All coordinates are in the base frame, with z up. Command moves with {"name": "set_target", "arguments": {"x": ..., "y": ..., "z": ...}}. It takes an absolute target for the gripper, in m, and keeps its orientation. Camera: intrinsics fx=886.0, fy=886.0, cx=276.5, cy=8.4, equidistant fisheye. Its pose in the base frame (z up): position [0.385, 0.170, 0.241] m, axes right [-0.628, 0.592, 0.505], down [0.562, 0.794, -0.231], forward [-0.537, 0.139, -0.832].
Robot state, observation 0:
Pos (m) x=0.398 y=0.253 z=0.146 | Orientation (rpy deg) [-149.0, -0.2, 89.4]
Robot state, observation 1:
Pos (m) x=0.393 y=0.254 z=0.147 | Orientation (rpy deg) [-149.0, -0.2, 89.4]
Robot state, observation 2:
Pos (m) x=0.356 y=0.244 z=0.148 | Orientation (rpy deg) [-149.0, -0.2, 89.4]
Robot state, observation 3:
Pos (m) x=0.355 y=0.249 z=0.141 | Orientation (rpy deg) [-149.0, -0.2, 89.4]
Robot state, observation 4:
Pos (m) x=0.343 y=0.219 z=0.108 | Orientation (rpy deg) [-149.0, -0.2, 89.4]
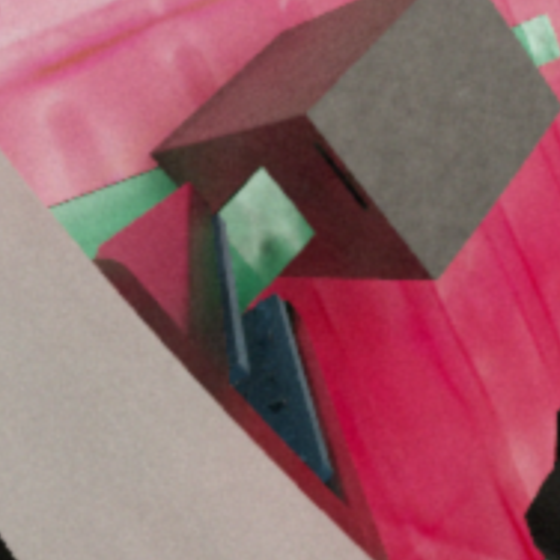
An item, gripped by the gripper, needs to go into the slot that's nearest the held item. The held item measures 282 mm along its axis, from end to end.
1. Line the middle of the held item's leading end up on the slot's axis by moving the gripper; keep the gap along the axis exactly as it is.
{"name": "set_target", "arguments": {"x": 0.343, "y": 0.222, "z": 0.112}}
